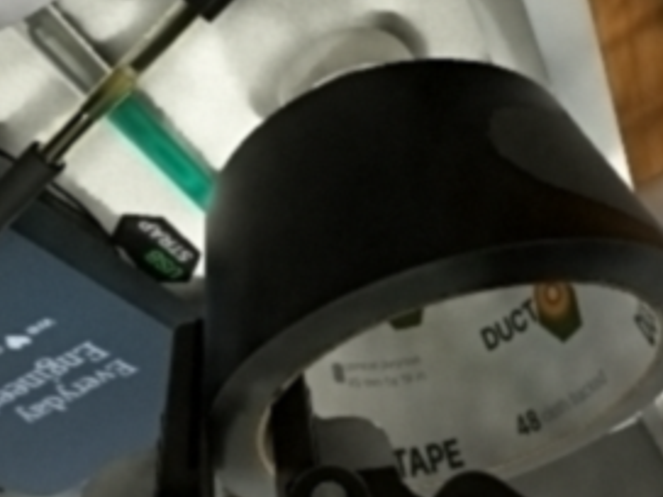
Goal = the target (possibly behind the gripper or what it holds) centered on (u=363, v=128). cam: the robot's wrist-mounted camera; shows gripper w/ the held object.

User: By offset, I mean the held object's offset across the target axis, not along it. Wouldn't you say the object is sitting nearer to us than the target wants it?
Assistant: Yes
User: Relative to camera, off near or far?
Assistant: Near
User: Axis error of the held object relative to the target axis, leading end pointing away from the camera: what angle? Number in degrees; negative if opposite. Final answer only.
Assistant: 0
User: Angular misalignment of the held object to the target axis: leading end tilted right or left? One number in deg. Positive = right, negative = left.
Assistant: 1
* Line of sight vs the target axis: 43°
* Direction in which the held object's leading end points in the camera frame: [-0.17, -0.62, 0.77]
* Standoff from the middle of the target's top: 37.3 mm
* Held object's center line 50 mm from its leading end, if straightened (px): [470, 410]
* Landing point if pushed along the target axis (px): [362, 122]
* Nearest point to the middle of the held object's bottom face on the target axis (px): [396, 219]
